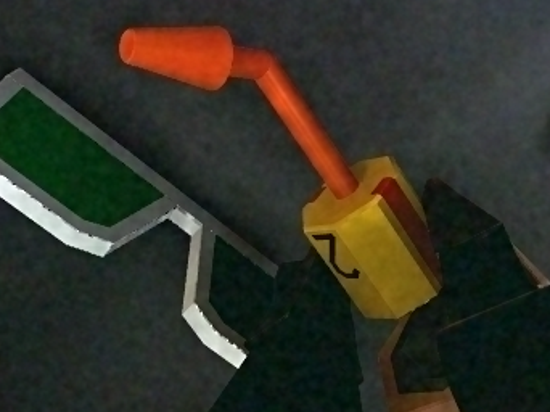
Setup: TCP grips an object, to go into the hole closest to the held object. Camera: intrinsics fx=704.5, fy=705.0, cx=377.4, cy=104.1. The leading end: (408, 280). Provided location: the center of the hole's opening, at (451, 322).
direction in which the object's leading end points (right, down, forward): [0.51, 0.80, 0.31]

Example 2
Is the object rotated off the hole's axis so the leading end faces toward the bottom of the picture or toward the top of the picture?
down

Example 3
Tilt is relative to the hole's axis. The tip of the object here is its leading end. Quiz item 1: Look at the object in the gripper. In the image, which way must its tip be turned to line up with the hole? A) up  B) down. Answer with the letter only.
A

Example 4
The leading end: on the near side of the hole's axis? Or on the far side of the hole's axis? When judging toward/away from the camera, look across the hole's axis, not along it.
far side

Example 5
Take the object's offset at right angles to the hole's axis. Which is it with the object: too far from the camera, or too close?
Too far from the camera, 2.0 mm.

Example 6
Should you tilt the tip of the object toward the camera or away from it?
toward
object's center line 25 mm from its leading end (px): (352, 197)
